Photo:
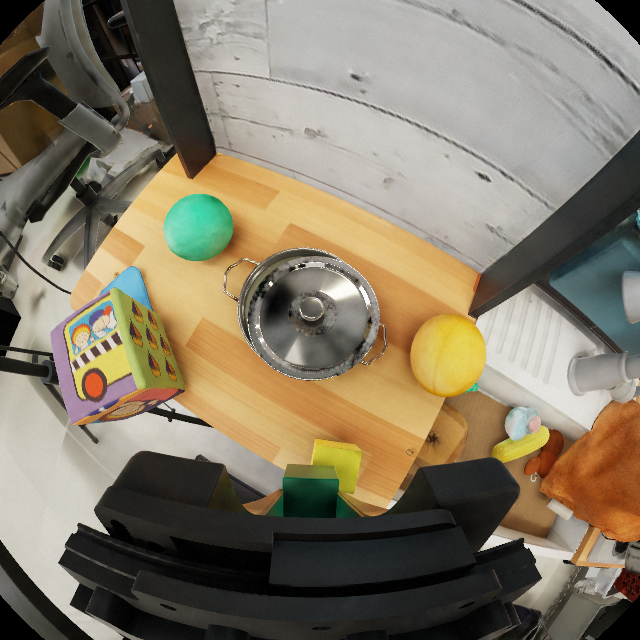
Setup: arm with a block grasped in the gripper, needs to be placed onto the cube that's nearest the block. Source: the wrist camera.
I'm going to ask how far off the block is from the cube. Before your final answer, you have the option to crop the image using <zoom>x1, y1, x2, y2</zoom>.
<zoom>240, 420, 390, 570</zoom>
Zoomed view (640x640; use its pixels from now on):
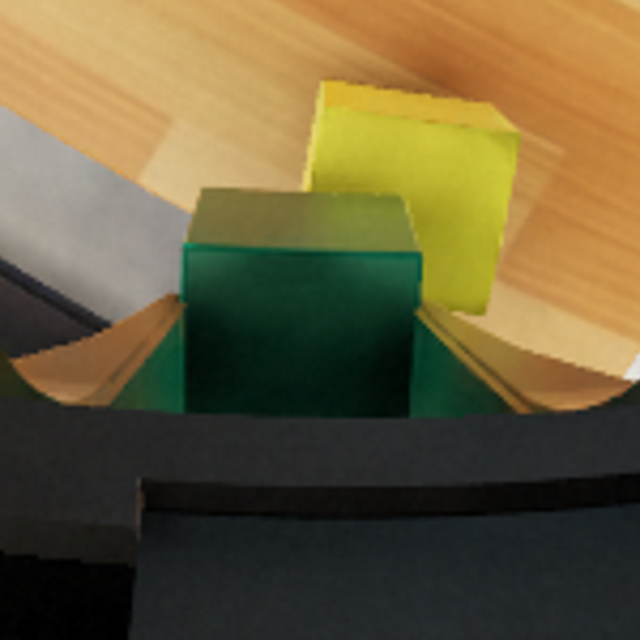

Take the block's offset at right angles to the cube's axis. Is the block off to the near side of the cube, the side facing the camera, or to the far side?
far

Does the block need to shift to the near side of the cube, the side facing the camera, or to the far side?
near

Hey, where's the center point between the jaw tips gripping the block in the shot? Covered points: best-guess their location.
(289, 322)

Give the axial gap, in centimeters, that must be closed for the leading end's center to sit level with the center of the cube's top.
0.4 cm

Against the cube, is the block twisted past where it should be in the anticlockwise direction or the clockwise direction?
anticlockwise

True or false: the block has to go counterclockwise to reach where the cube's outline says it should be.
False.

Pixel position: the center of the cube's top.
(406, 215)

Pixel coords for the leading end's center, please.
(298, 282)

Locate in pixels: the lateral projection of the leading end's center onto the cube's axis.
(408, 222)

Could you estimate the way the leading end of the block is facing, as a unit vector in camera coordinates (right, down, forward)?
[-0.03, 0.23, 0.97]

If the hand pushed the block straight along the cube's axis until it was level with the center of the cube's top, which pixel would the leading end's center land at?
(298, 274)

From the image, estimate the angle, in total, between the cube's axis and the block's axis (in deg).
1 degree
